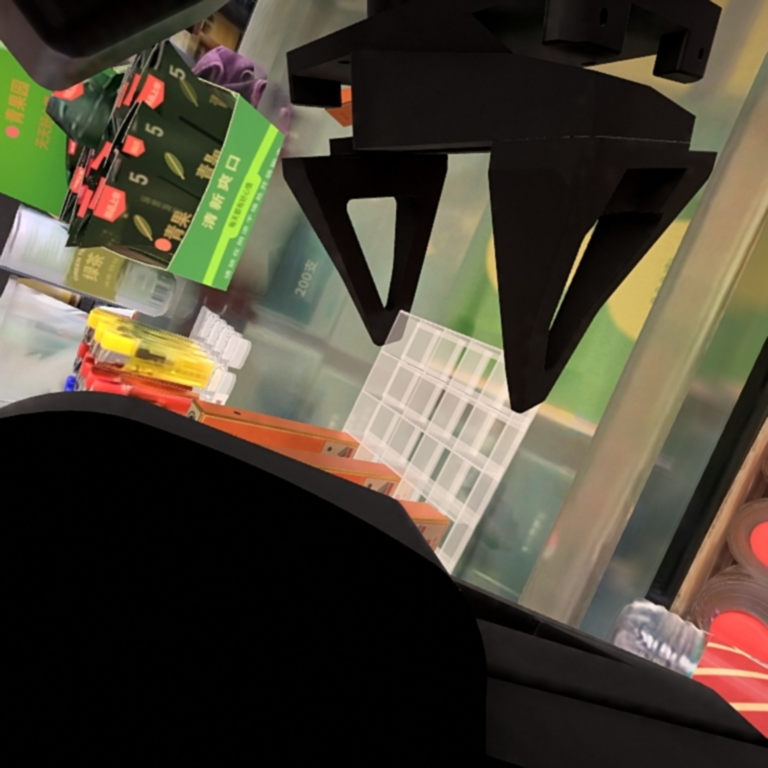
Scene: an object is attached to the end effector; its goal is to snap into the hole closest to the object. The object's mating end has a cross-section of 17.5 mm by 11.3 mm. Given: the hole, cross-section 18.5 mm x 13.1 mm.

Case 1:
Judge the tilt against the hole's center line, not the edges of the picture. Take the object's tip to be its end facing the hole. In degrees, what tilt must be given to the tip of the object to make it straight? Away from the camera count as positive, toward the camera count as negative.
-4.1°
